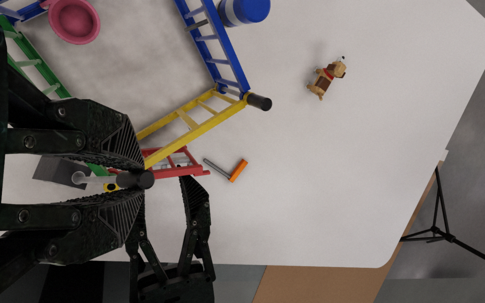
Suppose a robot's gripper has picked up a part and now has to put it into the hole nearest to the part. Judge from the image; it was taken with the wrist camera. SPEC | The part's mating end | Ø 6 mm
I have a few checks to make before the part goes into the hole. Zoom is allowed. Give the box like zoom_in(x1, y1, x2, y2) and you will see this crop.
zoom_in(30, 130, 130, 230)
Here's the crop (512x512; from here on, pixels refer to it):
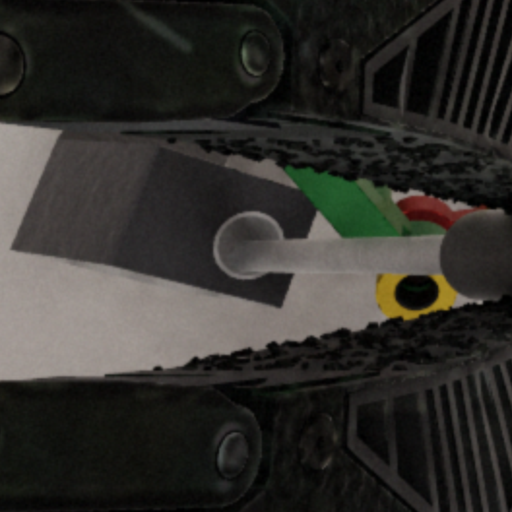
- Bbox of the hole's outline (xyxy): [217, 215, 279, 275]
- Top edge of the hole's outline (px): (256, 215)
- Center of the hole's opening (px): (249, 245)

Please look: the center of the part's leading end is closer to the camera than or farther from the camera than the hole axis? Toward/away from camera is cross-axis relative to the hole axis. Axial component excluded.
Closer

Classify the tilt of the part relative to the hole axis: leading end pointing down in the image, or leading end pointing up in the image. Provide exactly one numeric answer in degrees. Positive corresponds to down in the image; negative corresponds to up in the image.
+3

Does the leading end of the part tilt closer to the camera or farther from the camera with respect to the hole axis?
Farther

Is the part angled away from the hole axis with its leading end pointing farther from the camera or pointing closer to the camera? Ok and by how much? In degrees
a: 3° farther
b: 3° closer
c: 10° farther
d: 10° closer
c
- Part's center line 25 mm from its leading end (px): (280, 256)
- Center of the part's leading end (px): (237, 256)
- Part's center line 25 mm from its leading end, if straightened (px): (302, 265)
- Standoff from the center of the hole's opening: 0.9 mm
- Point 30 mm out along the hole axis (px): (328, 255)
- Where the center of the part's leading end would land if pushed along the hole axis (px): (234, 256)
